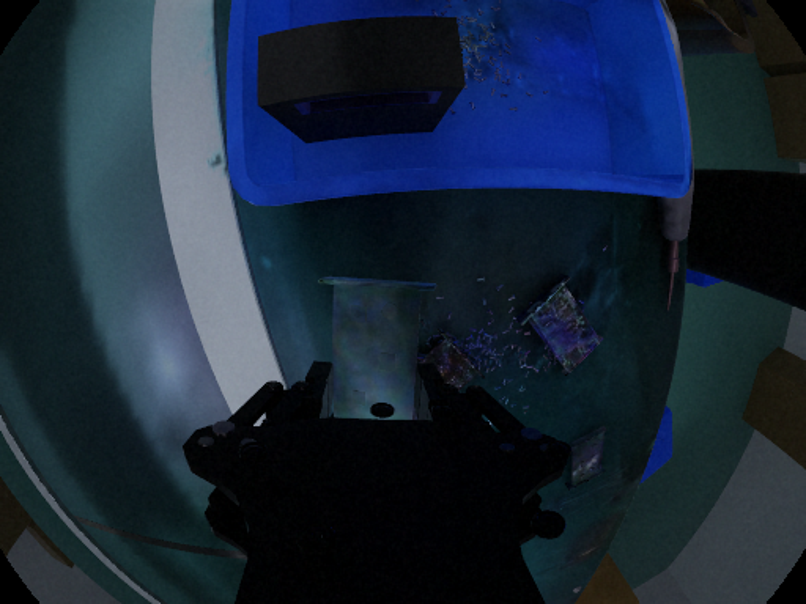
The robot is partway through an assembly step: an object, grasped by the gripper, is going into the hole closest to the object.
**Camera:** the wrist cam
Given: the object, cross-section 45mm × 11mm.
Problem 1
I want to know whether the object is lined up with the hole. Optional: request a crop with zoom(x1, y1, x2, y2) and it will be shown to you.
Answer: zoom(150, 60, 560, 470)
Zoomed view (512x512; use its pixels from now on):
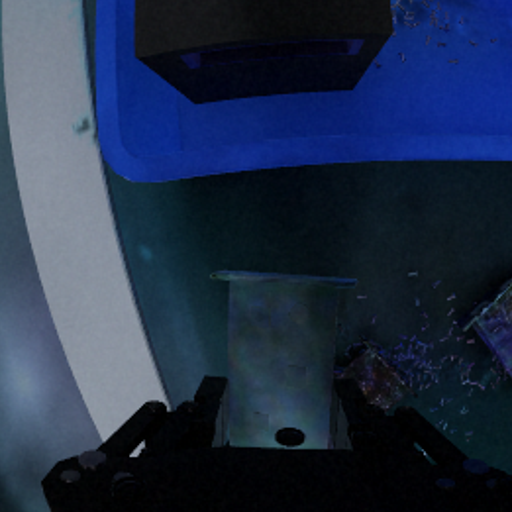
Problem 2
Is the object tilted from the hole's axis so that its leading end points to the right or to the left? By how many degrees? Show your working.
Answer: Leading end at x=284, y=275
50 mm back along its center line: x=279, y=423
If it were straight, that would be at x=298, y=414
The difference has a component of 19.8 px to the left
At about 2.89 px/mm, that's 19.8 / 2.89 = 6.9 mm
Its rear end leans asin(6.9 / 50) = 8° that way, so its leading end points to the right
Answer: Right, 8°
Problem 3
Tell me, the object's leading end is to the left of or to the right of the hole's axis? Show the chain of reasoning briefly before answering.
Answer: Leading end at x=284, y=275, hole at x=272, y=51
Gap along the axis ≈ 69.6 mm
Pushed straight in, it lands at x=266, y=52
Its miss has a component of 6.2 px to the left
Scale that way ≈ 3.35 px/mm
Offset = 6.2 / 3.35 = 1.9 mm
Answer: Left
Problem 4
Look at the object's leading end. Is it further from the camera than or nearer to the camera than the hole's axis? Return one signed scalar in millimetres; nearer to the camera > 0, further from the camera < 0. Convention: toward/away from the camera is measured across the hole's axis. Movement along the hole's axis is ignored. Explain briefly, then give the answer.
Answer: Leading end at x=284, y=275, hole at x=272, y=51
Gap along the axis ≈ 69.6 mm
Pushed straight in, it lands at x=266, y=52
Its miss has a component of 0.7 px further from the camera
Scale that way ≈ 1.02 px/mm
Offset = 0.7 / 1.02 = 0.7 mm
Answer: -0.7
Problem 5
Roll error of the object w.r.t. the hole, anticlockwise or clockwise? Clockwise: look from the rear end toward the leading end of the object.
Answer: Anticlockwise
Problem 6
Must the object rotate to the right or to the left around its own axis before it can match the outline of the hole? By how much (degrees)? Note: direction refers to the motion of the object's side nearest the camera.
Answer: Right, 12°
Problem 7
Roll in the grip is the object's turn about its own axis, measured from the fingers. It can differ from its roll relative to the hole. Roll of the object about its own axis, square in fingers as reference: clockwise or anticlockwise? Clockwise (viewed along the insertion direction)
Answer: Anticlockwise
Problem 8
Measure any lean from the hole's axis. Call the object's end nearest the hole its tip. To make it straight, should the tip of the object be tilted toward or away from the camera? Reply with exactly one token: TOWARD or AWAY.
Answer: TOWARD
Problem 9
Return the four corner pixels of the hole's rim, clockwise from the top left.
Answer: x=189, y=54, x=354, y=40, x=347, y=53, x=199, y=66
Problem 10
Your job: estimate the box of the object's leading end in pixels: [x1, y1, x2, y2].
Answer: [210, 270, 358, 282]
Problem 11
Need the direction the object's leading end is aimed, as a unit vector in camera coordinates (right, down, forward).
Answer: [0.05, -0.99, -0.16]
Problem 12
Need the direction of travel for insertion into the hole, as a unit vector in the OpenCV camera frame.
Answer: [-0.07, -0.95, -0.29]
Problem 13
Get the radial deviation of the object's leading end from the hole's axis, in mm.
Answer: 2.0 mm
